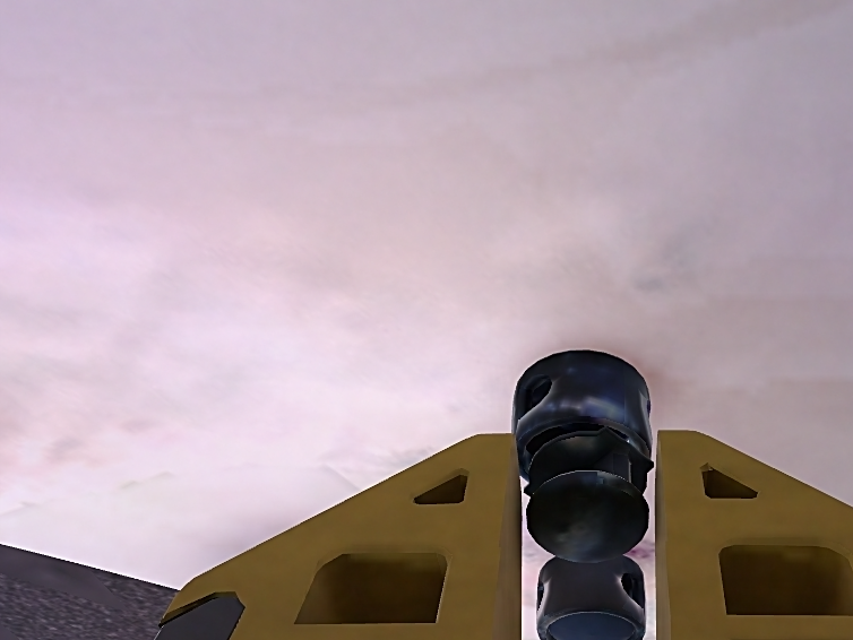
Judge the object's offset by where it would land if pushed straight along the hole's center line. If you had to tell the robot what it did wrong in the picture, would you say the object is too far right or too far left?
I'd say it's too far right.
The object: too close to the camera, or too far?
Too close
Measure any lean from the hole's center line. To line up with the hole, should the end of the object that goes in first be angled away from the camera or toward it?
toward
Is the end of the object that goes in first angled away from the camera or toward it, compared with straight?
away
